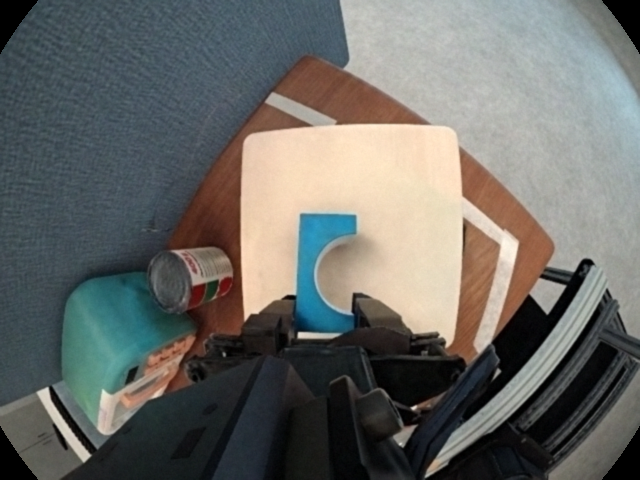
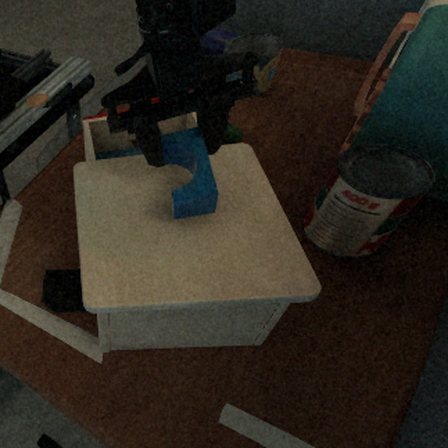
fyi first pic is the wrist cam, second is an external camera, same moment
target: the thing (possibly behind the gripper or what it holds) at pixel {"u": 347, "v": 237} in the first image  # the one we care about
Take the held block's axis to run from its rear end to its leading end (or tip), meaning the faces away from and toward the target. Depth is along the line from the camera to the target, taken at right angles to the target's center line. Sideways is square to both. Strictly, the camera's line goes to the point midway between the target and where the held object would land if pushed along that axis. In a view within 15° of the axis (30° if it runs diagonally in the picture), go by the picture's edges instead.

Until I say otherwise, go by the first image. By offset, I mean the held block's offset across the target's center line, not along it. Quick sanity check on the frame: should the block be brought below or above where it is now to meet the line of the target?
Above
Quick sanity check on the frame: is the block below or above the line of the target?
Below
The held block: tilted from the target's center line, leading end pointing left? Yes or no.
yes
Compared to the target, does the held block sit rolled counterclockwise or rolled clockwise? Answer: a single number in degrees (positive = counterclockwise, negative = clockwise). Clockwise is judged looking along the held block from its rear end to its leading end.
0
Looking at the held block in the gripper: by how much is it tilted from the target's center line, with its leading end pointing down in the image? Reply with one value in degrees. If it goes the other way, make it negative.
12
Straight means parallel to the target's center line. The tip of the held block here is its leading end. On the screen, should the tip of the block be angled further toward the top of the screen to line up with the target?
Yes
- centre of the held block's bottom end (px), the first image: [327, 275]
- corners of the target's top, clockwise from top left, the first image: [243, 134], [456, 126], [452, 349], [243, 337]
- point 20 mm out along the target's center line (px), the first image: [344, 238]
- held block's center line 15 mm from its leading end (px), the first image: [326, 274]
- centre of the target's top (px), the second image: [175, 215]
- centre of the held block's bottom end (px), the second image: [186, 183]
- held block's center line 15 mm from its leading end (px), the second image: [187, 172]
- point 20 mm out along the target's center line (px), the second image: [178, 198]
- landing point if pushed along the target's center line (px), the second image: [184, 193]
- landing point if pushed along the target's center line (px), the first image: [329, 272]
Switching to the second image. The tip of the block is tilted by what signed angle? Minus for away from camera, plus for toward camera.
-15°
